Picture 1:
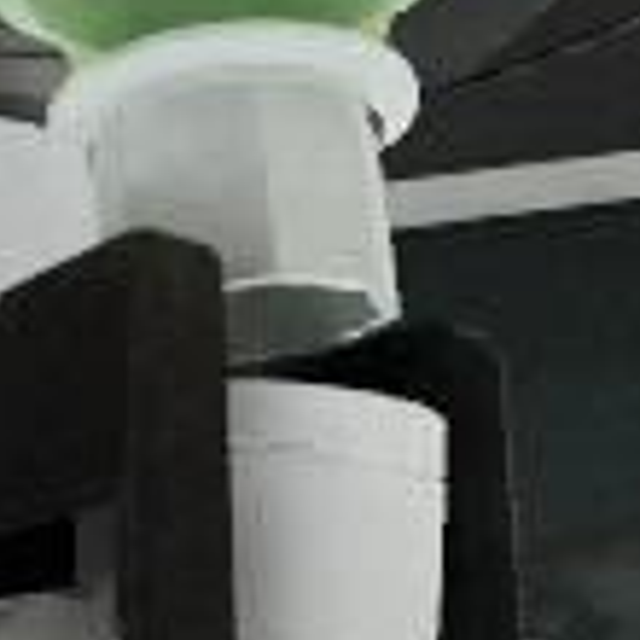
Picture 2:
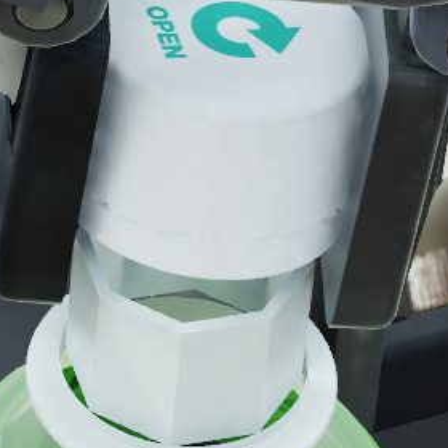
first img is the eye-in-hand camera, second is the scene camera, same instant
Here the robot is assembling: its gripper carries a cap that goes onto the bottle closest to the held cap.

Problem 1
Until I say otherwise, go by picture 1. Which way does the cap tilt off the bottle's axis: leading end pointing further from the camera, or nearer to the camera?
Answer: Nearer

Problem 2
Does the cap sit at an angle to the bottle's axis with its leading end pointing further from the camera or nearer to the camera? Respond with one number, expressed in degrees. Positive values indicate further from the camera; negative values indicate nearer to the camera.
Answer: -2

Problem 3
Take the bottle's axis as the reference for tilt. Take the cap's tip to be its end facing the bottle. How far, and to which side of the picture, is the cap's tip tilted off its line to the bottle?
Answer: 8° to the right

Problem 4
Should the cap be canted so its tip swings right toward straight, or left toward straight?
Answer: Left

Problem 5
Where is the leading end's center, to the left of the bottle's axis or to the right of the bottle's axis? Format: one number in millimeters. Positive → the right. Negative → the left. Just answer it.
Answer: -0.1

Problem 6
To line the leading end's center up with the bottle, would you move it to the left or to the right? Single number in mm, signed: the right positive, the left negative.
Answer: 0.1

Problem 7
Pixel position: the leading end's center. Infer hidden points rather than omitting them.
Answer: (261, 413)

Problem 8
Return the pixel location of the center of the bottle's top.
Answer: (254, 324)

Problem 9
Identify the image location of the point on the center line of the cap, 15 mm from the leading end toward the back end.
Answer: (251, 597)

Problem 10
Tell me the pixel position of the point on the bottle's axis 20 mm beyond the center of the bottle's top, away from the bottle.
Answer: (278, 564)

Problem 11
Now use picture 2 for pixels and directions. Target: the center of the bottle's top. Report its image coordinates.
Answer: (195, 248)

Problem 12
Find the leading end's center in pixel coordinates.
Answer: (200, 194)

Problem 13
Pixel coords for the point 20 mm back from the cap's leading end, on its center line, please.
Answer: (227, 33)

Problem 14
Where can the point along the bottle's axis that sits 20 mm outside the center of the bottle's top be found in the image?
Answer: (209, 105)

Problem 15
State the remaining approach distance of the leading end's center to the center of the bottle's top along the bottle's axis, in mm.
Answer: 7.5 mm

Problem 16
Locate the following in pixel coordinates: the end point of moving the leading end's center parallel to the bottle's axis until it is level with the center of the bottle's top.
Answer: (195, 247)

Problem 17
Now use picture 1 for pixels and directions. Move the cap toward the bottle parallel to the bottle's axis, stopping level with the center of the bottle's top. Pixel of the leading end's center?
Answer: (253, 324)
